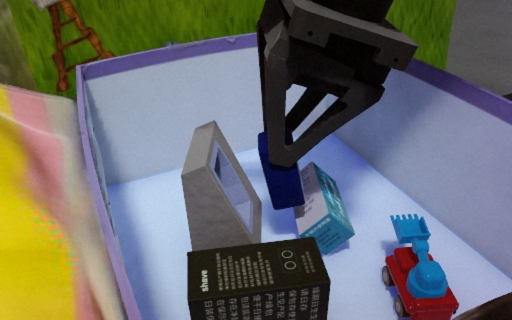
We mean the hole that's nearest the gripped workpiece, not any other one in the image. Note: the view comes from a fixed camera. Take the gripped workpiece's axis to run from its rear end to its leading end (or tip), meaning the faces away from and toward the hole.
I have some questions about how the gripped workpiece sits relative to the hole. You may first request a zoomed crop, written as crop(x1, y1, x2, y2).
crop(210, 110, 350, 250)
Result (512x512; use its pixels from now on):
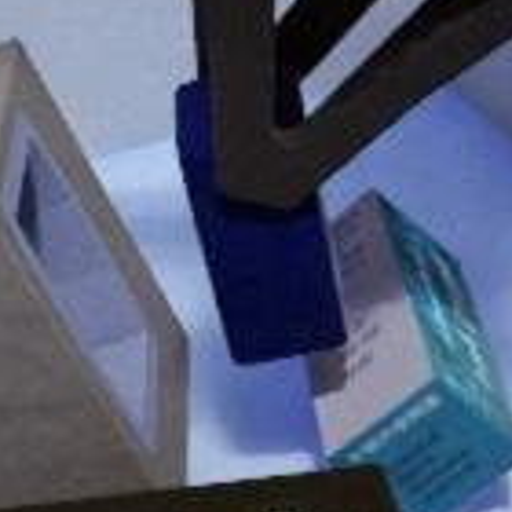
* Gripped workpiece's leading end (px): x=203, y=227
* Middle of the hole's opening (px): x=86, y=281
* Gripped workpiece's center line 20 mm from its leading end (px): x=305, y=207
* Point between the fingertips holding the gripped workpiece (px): x=242, y=152
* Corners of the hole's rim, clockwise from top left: x=31, y=129, x=147, y=328, x=142, y=435, x=13, y=225
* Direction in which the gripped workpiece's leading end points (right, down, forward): [-0.97, 0.19, 0.11]
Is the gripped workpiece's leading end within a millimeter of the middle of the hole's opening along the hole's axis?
No
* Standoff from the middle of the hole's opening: 26.0 mm
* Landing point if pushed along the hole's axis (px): x=82, y=273
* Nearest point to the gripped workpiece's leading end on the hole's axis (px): x=207, y=236
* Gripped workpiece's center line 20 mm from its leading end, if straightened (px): x=299, y=191
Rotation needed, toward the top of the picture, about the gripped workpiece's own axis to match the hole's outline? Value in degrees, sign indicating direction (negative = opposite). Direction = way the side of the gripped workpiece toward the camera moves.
2.2
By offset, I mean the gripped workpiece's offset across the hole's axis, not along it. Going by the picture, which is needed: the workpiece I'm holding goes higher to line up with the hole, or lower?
lower
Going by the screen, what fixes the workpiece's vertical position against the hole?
Bring it lower
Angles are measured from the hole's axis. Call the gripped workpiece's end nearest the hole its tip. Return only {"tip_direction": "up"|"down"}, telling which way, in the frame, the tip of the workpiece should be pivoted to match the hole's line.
{"tip_direction": "down"}
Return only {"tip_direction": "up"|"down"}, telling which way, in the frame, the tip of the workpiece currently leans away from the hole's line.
{"tip_direction": "up"}
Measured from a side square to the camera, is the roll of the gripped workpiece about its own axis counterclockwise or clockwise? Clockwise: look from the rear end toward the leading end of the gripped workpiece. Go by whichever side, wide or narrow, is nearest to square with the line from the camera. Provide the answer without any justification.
Counterclockwise
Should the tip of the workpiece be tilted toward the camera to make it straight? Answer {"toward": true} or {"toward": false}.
{"toward": false}
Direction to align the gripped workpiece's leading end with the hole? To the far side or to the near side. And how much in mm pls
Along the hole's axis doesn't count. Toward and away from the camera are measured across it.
Unclear from this view: somewhere between 7.0 mm to the near side and 4.0 mm to the far side. I'd look again from closer, or from another side.
